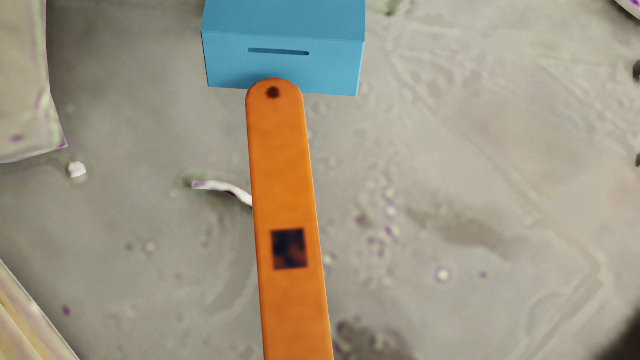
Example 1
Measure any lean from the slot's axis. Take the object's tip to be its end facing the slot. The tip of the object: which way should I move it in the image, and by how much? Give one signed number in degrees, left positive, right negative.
-9°

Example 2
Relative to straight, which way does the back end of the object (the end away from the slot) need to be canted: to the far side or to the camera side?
Camera side

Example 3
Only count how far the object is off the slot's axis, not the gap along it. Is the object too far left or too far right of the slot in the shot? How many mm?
Left, 1 mm

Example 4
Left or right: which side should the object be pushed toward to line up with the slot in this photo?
right

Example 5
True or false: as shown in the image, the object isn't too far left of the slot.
False

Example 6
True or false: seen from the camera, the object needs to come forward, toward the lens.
True
